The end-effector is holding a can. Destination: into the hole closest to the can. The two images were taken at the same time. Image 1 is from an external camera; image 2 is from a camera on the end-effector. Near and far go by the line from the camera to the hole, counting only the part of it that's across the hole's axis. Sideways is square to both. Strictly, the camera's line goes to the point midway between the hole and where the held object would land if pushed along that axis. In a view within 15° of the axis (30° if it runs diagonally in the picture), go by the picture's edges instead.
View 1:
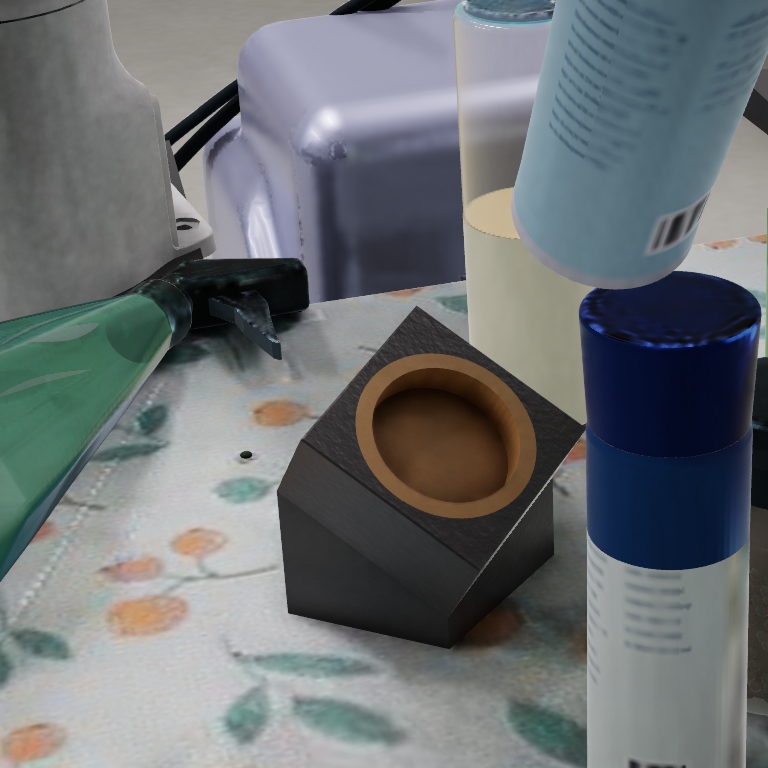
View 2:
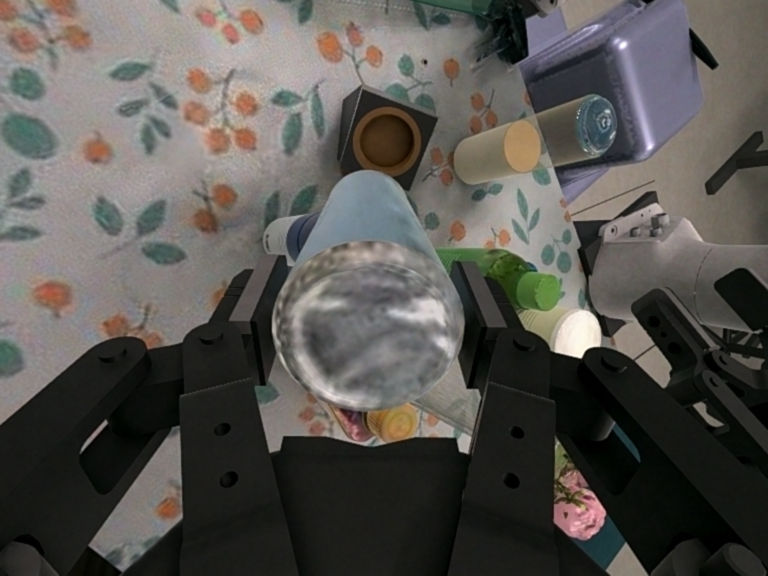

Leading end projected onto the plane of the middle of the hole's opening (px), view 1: (441, 482)
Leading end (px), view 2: (368, 212)
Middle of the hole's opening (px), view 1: (446, 434)
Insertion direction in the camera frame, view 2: [-0.04, -0.56, 0.83]
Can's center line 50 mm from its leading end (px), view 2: (368, 235)
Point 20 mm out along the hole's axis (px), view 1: (464, 404)
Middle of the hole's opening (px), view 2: (387, 143)
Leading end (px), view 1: (603, 215)
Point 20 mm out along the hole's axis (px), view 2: (388, 149)

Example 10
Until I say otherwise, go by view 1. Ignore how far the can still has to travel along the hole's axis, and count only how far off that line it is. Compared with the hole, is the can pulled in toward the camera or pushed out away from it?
Pulled in

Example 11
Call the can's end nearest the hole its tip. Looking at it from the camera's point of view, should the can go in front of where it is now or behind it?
behind

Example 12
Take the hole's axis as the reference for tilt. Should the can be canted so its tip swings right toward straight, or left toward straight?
Left

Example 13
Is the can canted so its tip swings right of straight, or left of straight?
Right
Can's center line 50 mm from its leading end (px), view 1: (641, 90)
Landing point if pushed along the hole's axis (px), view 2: (367, 147)
